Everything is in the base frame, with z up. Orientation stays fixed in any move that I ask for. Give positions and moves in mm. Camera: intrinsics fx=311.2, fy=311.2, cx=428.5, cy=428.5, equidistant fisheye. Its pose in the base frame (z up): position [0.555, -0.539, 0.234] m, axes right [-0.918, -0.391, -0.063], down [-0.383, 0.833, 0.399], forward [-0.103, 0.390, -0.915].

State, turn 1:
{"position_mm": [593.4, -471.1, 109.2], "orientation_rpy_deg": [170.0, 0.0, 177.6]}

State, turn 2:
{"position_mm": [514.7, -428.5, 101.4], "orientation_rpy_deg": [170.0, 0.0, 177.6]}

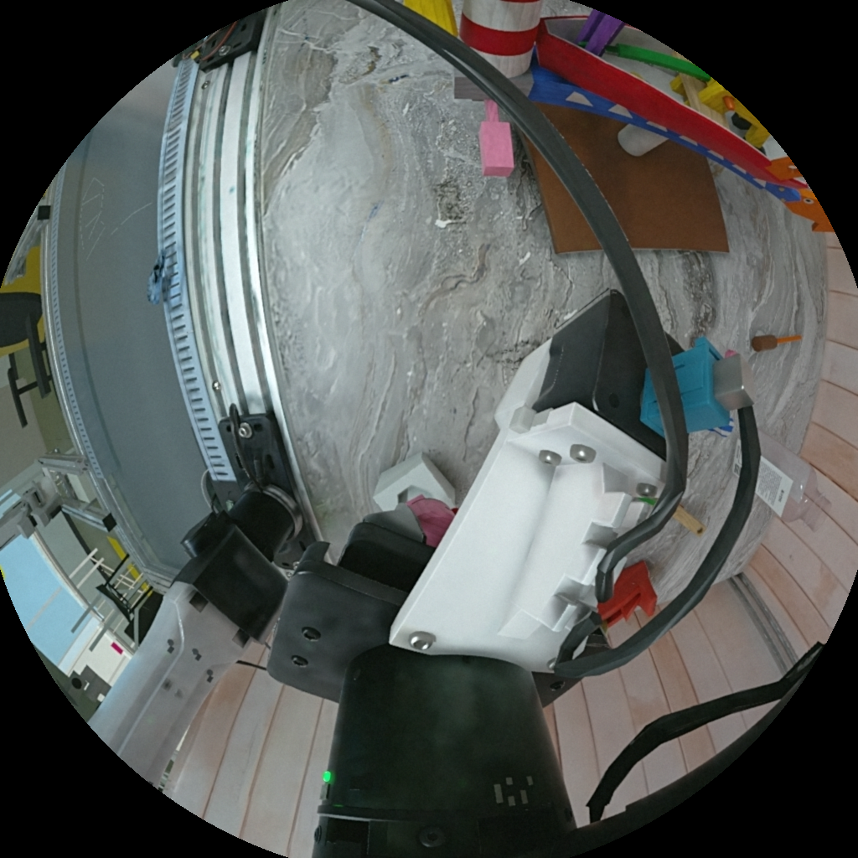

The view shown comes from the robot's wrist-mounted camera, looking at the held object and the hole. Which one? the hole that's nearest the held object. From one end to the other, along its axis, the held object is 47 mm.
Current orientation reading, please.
[170.0, 0.0, 177.6]

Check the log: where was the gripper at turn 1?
[593.4, -471.1, 109.2]

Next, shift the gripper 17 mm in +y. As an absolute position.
[514.7, -411.5, 101.4]
